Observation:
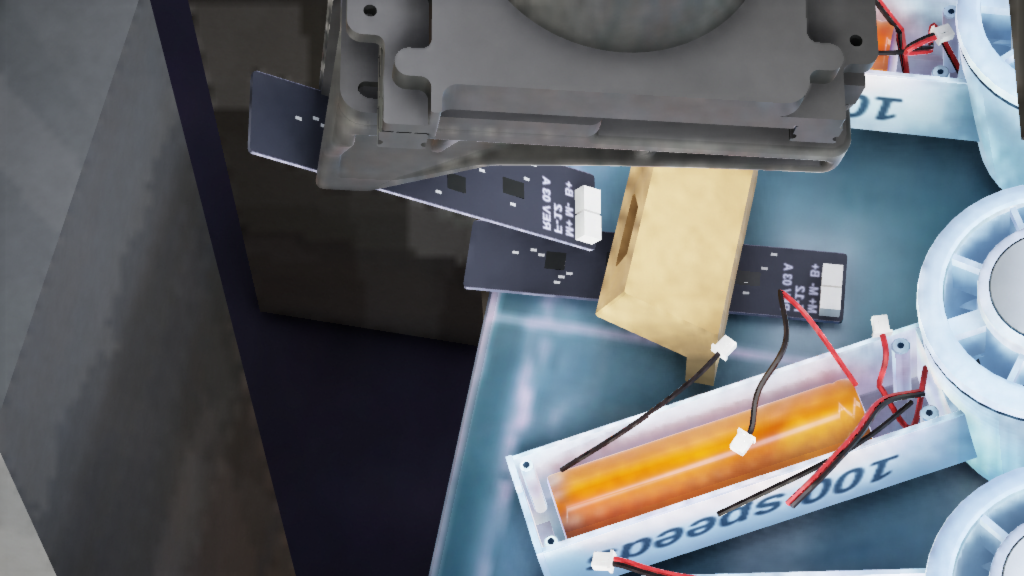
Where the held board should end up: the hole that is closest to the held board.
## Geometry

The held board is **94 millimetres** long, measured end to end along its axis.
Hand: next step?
Swing the held board's back end 7 degrees toward the top of the picture and 17 degrees to the far side, pivoting on its leading end. Shift the held board 2 mm to the near side. Then guide it straight in.
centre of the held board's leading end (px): (598, 210)
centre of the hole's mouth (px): (629, 226)
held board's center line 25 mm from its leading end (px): (512, 184)
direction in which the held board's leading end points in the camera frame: [0.81, 0.22, 0.54]
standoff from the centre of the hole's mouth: 8 mm
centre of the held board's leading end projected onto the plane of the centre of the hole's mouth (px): (627, 224)
